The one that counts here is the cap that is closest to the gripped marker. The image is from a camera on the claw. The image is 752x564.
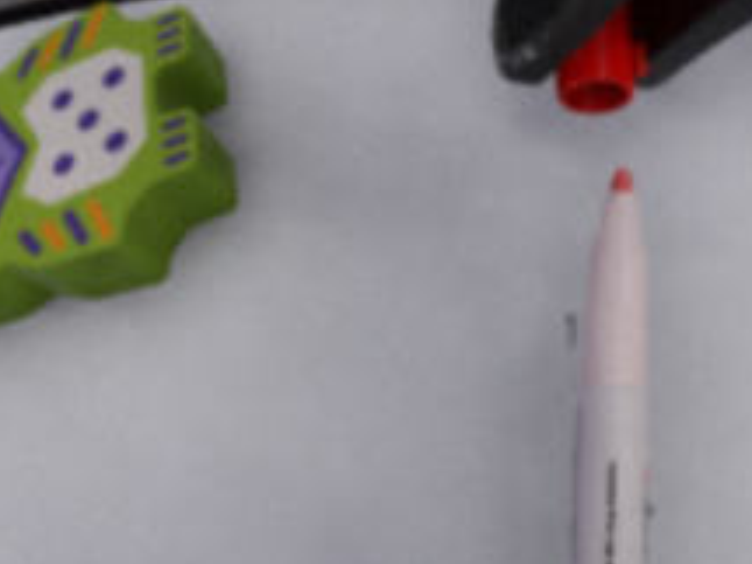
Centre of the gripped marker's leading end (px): [622, 169]
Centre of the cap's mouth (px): [596, 96]
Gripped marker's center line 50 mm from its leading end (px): [609, 518]
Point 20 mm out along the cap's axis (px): [605, 221]
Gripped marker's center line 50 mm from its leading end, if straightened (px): [650, 515]
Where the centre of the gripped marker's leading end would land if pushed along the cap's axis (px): [618, 108]
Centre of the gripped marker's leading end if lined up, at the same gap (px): [600, 158]
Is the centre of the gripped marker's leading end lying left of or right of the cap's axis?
Right
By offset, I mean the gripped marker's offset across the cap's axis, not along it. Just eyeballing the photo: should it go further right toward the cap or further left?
It should go further left.
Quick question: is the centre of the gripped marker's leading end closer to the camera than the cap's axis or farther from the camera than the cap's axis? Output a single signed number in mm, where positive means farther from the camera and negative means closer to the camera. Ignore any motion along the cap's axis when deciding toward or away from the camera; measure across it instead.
4
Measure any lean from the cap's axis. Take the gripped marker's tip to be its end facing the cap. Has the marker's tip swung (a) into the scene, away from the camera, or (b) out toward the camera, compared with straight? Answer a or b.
b
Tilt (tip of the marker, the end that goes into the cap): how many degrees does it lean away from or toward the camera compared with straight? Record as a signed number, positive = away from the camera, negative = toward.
-4.0°
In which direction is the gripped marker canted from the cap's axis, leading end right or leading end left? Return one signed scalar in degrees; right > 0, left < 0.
6.2
